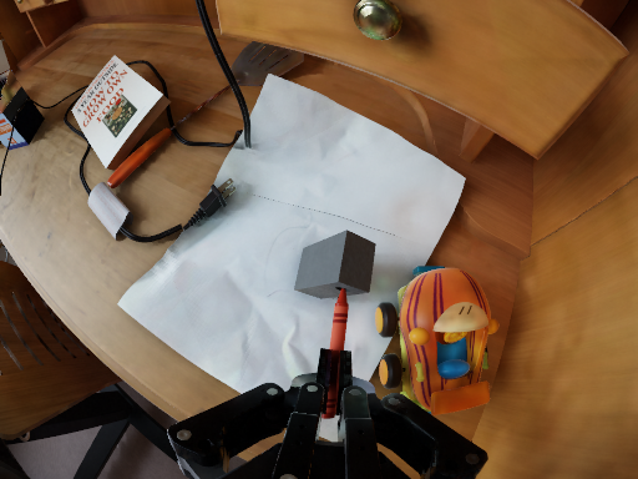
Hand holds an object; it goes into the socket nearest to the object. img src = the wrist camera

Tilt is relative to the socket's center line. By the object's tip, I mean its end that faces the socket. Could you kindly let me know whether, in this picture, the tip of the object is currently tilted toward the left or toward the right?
The tip is tilted toward the left.
